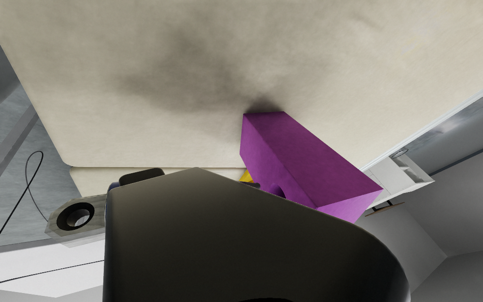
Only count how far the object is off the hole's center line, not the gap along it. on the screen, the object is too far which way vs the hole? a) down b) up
b
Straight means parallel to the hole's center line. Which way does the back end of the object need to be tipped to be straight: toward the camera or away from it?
The back end needs to be tipped away from the camera.
